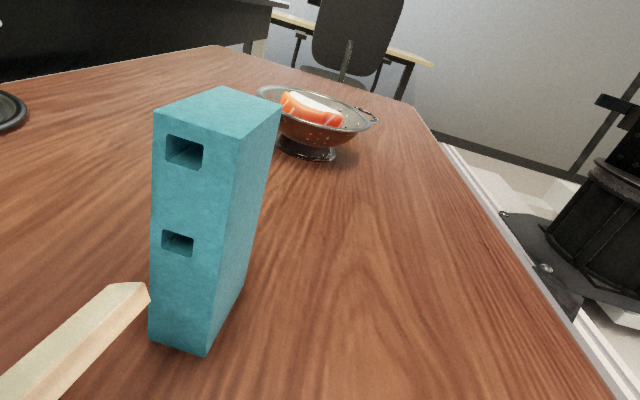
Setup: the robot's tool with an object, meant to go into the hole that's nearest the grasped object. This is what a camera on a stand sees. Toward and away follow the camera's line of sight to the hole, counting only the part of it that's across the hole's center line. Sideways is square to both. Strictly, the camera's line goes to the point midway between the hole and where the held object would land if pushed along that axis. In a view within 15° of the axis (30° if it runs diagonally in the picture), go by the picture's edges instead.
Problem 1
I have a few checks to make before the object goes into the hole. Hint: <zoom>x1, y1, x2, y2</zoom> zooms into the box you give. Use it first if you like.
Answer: <zoom>10, 160, 250, 400</zoom>
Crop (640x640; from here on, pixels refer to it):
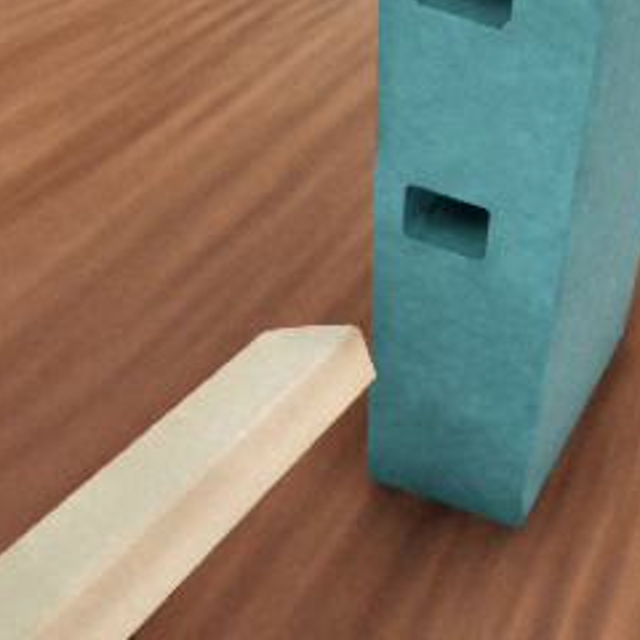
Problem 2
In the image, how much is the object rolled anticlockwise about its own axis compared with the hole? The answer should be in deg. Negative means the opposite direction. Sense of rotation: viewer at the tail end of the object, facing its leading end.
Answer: 20
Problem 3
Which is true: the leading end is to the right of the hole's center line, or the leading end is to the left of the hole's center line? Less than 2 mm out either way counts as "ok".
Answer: ok
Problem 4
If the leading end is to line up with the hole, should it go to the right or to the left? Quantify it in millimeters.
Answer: 0.1 mm left
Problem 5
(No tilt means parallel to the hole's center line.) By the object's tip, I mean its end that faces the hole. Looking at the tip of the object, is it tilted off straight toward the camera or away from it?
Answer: Away
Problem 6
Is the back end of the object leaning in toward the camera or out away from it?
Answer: toward
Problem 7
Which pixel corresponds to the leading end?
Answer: (329, 348)
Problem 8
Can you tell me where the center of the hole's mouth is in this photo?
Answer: (445, 223)
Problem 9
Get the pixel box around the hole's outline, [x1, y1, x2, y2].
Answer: [402, 185, 489, 258]
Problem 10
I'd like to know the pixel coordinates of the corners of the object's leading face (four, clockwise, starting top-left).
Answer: (279, 318), (360, 322), (379, 378), (300, 373)
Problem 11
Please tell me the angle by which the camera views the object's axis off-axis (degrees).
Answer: 54
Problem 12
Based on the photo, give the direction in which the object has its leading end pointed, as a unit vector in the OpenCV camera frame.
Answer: [0.17, -0.39, 0.90]
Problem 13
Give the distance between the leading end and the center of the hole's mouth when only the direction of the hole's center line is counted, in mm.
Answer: 17.8
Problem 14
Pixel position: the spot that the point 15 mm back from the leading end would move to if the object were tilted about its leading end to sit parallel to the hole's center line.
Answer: (182, 505)
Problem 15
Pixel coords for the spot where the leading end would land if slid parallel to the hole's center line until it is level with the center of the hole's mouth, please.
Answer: (446, 223)
